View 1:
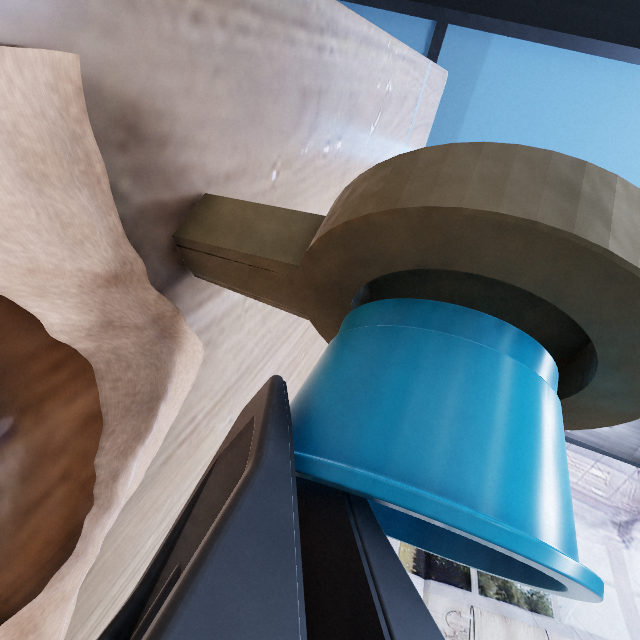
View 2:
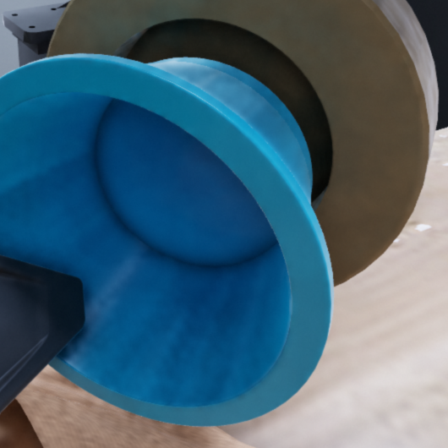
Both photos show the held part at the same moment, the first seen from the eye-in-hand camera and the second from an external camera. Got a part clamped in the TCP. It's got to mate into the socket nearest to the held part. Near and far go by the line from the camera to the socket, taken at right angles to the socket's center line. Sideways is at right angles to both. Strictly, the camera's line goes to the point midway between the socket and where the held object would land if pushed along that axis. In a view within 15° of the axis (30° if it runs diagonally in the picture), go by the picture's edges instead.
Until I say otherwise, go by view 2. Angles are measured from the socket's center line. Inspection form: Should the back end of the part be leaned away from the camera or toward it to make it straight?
The back end should be leaned 3° away from the camera.

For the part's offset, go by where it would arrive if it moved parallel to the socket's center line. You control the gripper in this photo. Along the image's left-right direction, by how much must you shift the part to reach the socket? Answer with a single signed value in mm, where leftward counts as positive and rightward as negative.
+3 mm

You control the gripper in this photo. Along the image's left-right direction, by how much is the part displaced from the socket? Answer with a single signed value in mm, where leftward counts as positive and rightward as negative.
-3 mm

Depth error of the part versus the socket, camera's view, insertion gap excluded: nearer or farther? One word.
farther

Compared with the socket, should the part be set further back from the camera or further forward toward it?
Further forward

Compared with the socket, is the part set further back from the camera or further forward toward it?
Further back
